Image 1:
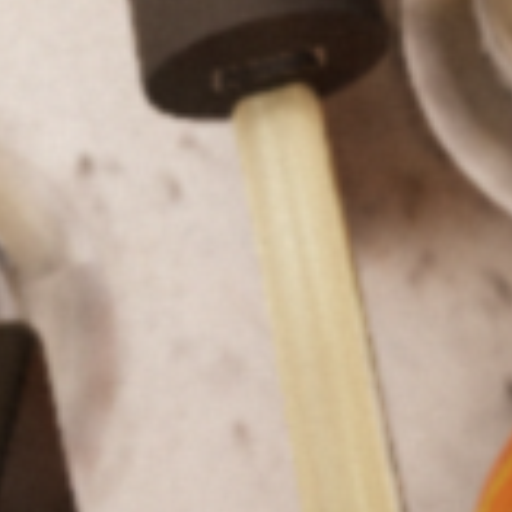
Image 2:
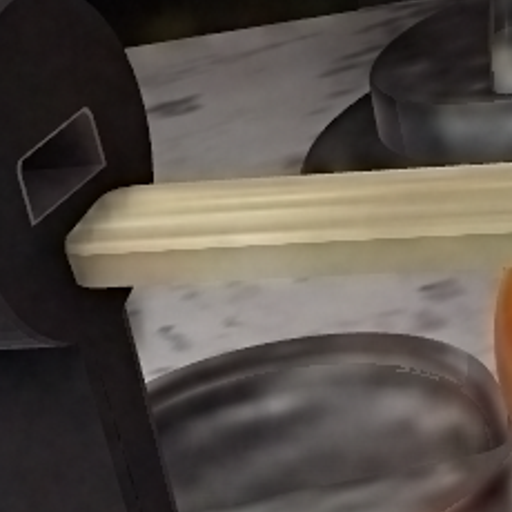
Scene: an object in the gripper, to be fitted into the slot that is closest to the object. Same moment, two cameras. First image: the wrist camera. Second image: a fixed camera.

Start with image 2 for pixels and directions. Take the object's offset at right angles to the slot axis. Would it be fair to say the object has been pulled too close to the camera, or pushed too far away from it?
pushed

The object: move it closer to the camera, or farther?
Closer

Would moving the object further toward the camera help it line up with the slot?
Yes

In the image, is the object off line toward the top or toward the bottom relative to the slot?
Toward the bottom

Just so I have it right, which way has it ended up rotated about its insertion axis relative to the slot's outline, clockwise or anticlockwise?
Anticlockwise
